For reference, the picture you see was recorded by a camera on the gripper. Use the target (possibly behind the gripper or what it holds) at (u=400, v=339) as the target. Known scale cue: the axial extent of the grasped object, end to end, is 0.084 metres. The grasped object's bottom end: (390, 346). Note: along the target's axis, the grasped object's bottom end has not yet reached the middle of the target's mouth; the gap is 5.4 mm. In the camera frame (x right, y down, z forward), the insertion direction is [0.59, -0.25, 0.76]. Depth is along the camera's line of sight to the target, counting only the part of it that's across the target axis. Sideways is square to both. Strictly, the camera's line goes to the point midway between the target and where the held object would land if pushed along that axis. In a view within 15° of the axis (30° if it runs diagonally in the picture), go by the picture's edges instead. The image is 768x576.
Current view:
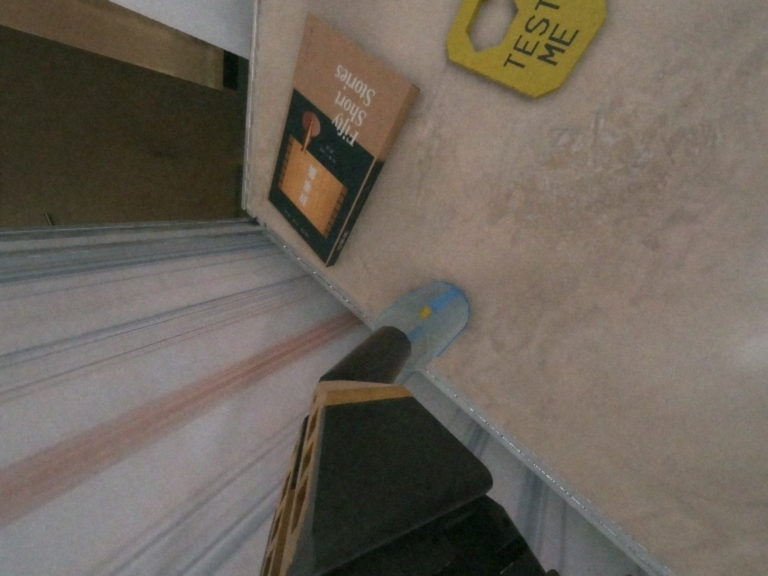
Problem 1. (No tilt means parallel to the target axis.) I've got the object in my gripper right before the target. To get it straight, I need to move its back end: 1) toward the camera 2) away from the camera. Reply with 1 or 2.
2

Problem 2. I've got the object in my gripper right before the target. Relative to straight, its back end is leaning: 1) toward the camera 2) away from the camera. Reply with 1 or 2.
1

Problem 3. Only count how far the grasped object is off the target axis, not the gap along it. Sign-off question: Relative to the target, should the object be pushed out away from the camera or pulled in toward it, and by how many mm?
In toward the camera, 7 mm
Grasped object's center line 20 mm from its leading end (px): (380, 358)
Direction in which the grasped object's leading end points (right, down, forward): [0.37, -0.20, 0.91]
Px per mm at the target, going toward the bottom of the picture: 1.4
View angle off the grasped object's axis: 32°
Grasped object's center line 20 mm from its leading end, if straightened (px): (373, 359)
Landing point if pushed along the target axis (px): (394, 343)
